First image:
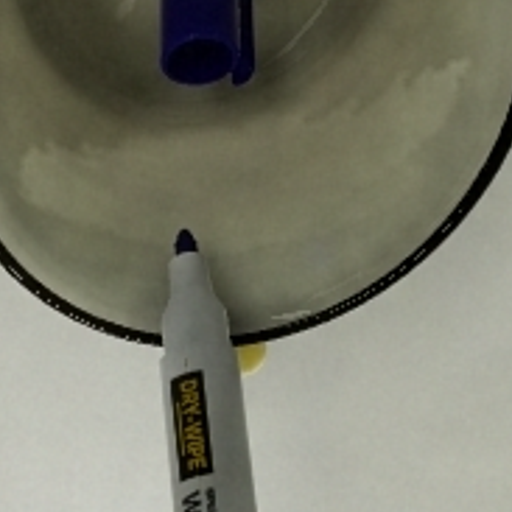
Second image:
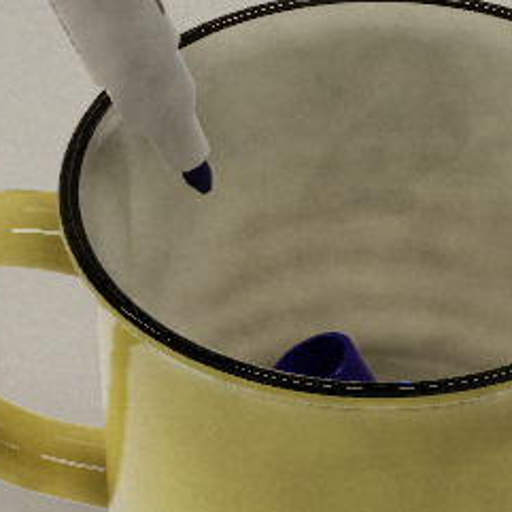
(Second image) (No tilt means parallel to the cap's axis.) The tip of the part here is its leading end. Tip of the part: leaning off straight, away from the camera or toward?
Away

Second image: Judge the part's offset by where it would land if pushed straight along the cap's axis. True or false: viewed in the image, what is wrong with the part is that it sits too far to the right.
True

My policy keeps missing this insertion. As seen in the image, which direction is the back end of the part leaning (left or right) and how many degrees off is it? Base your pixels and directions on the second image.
Right, 4 degrees

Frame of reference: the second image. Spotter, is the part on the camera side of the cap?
No
